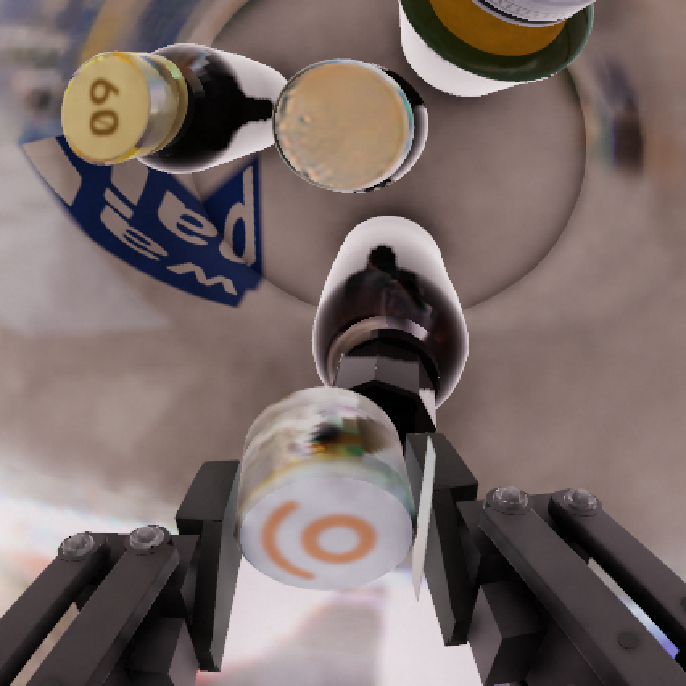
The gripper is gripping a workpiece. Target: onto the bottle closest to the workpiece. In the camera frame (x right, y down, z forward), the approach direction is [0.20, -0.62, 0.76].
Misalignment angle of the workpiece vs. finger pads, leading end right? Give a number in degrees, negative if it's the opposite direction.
0
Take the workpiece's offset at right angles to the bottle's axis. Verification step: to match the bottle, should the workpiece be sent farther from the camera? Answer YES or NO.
YES
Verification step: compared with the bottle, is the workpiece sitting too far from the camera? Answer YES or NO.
NO
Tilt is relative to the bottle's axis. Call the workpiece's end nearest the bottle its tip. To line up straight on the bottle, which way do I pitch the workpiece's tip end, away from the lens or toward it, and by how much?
Toward the lens, 5°
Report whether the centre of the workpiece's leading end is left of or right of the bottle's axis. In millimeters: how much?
Left, 10.2 mm
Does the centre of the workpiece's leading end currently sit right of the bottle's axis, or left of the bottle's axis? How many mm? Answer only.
Left, 10.2 mm
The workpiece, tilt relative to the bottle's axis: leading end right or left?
Left
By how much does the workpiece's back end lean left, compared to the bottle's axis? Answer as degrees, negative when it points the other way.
-11
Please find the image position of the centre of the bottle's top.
(377, 429)
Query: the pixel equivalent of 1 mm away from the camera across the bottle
3.5
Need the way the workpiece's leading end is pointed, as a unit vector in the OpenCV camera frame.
[0.02, -0.57, 0.82]
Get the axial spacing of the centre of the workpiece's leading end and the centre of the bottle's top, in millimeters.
15.9 mm
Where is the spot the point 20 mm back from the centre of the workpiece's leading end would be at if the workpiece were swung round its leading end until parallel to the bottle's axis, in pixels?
(302, 540)
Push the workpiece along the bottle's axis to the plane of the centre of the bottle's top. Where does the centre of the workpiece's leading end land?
(334, 410)
